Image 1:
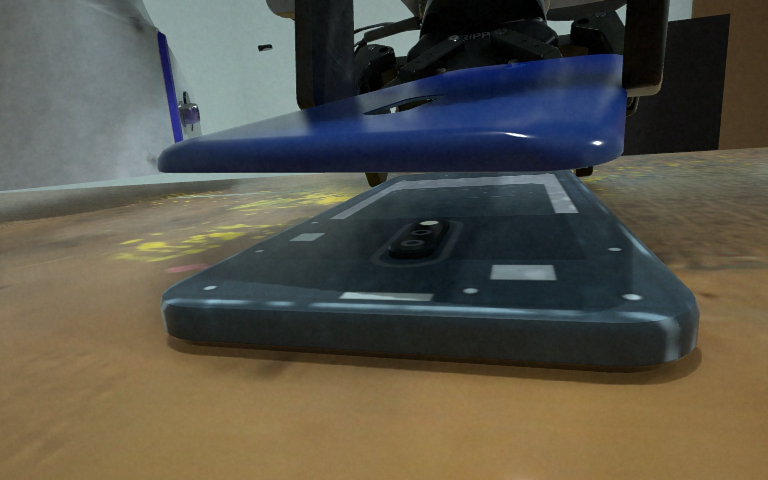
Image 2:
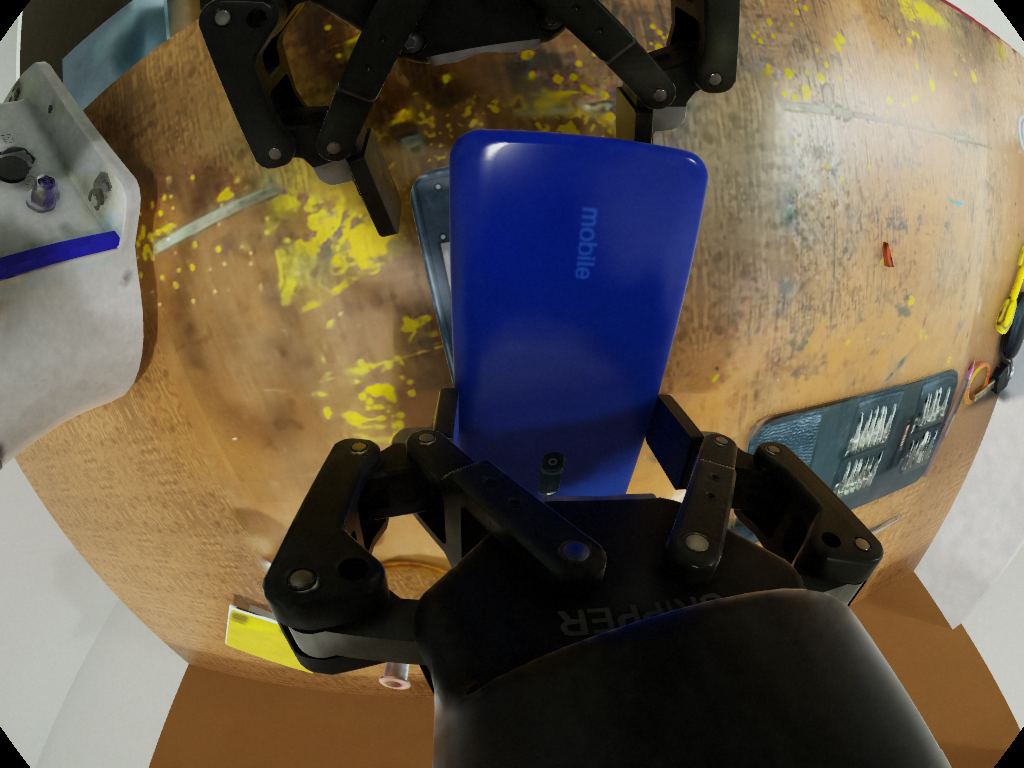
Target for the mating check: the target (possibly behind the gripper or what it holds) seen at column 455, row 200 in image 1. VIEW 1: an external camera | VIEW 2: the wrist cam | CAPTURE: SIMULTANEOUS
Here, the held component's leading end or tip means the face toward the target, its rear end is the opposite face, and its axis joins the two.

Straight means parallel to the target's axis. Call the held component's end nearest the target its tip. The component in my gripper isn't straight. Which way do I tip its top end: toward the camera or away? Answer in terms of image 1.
Away from the camera.
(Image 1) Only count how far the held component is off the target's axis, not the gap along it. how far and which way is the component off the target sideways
7.3 mm right
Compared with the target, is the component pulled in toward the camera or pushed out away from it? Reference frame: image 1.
Pushed out
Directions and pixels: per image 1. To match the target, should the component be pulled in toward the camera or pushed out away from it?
Pulled in
